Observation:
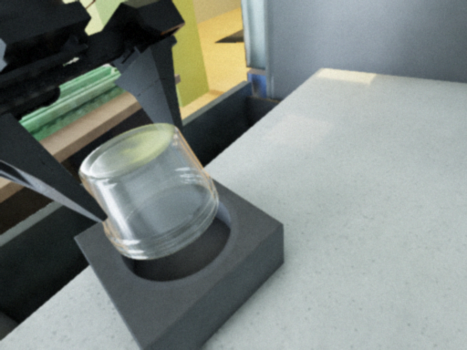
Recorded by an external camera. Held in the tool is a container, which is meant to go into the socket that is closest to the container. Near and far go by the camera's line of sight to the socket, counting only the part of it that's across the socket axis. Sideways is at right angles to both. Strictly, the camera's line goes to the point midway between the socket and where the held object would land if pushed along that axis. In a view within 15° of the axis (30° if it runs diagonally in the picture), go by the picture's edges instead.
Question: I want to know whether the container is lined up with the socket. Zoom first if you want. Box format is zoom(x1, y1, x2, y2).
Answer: zoom(70, 110, 290, 330)
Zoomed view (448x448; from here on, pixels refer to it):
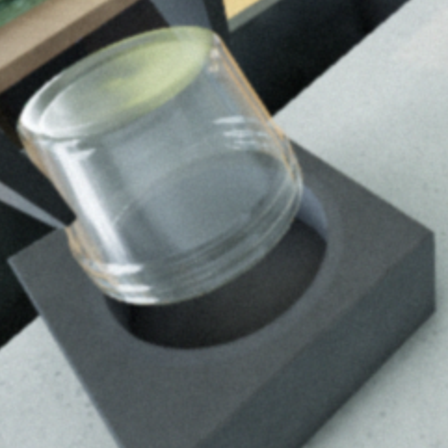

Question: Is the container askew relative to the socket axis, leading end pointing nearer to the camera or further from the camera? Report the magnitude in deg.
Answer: 8° nearer

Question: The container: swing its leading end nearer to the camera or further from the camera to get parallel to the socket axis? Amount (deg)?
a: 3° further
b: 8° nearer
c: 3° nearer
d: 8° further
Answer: d

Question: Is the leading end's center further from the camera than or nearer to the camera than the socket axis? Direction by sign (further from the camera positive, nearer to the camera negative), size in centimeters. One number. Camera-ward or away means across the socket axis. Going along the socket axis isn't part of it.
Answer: 0.87

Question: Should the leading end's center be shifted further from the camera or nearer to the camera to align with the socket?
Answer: nearer

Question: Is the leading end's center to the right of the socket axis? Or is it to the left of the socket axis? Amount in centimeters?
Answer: 0.18 cm left

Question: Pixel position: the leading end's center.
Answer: (199, 216)

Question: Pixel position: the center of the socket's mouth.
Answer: (216, 243)

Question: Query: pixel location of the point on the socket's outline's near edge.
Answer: (252, 333)

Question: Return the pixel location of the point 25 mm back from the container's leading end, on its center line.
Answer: (171, 166)

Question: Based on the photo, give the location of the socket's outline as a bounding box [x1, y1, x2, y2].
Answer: [103, 166, 327, 349]

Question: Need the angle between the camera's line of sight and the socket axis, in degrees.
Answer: 43

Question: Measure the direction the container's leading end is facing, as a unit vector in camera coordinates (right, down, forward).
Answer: [0.28, 0.79, 0.54]

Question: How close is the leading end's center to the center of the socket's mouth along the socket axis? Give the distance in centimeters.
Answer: 0.84 cm

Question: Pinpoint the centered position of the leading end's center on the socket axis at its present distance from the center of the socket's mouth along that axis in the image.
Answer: (210, 229)

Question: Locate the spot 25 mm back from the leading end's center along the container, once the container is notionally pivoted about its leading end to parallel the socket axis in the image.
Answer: (180, 168)

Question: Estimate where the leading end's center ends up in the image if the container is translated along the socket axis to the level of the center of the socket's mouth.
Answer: (205, 230)
